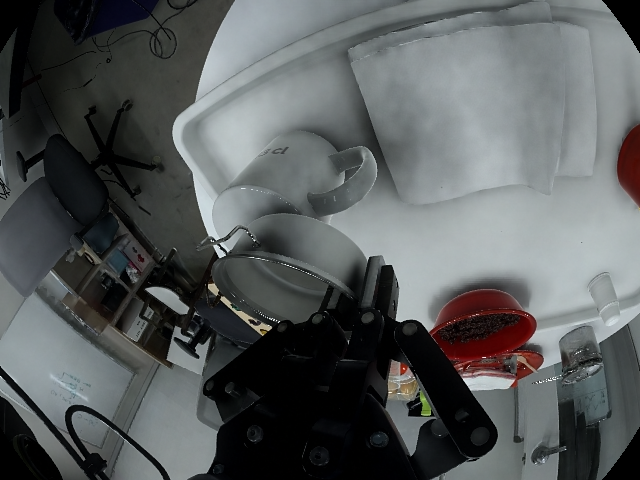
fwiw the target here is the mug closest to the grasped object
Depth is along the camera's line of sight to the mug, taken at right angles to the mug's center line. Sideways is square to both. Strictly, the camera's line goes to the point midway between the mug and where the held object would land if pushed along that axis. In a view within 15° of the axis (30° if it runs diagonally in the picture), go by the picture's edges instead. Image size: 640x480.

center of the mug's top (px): [261, 237]
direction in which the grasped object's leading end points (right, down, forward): [0.27, -0.74, 0.62]
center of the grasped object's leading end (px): [305, 258]
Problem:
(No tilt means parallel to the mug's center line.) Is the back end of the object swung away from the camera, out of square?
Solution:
Yes
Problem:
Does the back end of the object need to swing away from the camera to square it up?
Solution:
No
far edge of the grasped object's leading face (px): [289, 282]
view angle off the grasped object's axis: 56.9°
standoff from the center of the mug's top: 4 mm
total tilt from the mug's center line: 5.3°
